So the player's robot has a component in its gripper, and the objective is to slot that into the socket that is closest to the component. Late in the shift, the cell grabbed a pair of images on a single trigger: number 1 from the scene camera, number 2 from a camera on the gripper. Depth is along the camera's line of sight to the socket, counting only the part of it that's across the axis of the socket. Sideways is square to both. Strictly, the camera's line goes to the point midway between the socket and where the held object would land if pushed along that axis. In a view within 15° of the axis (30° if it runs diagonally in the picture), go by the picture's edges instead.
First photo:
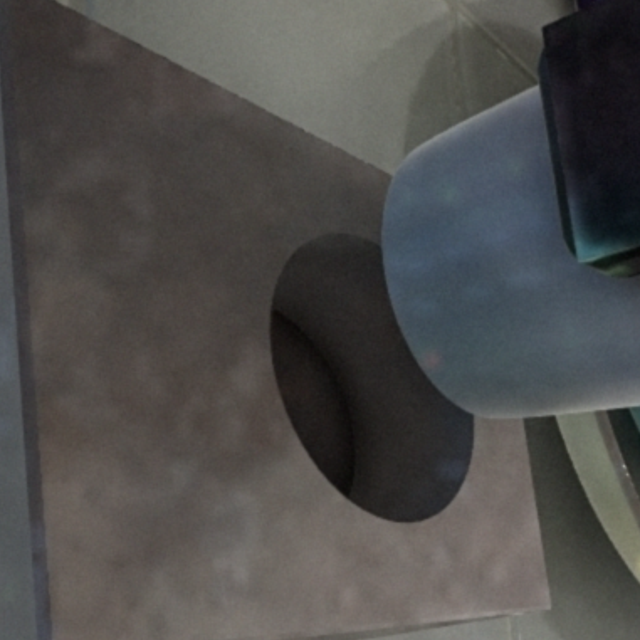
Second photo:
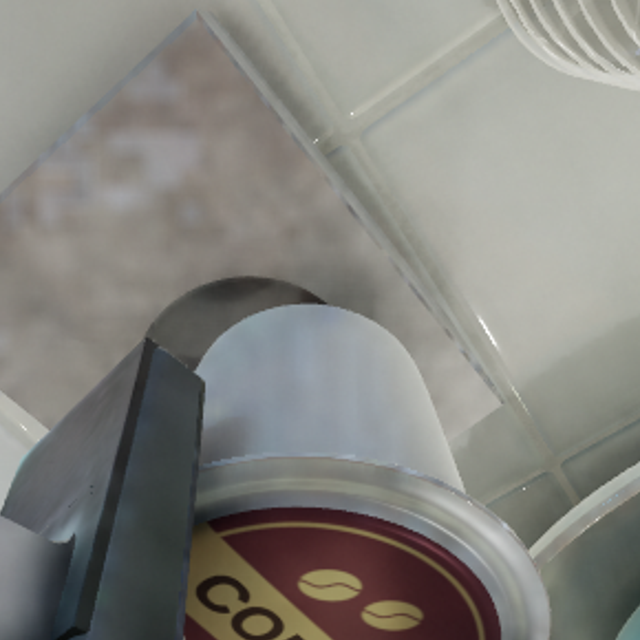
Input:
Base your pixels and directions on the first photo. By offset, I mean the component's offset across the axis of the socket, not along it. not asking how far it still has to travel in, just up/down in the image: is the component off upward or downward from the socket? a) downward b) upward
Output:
b
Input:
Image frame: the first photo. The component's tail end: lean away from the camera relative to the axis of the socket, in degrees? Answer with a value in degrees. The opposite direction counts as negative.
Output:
-2.8
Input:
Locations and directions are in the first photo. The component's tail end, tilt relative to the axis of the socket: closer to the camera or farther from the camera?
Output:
Closer
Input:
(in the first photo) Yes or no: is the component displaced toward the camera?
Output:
No
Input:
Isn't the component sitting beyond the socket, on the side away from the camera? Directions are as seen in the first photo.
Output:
Yes
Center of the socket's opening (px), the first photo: (385, 377)
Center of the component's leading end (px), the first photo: (469, 284)
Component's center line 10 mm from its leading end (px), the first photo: (530, 267)
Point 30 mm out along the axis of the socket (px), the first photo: (568, 311)
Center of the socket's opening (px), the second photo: (250, 383)
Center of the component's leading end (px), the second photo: (307, 403)
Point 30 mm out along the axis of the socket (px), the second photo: (250, 485)
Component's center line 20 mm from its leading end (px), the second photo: (305, 486)
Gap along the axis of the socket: 14.1 mm
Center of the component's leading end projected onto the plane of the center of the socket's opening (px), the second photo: (301, 363)
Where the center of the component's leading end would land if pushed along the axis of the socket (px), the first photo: (390, 316)
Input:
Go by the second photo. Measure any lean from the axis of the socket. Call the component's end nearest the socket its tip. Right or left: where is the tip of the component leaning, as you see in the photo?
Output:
right
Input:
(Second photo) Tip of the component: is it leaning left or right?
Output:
Right.
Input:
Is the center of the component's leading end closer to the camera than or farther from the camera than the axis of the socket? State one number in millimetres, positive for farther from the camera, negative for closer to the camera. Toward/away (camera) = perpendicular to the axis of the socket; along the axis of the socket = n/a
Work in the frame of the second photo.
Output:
-3.4
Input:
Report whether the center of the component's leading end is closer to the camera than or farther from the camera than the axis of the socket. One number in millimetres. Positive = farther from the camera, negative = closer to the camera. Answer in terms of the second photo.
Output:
-3.4
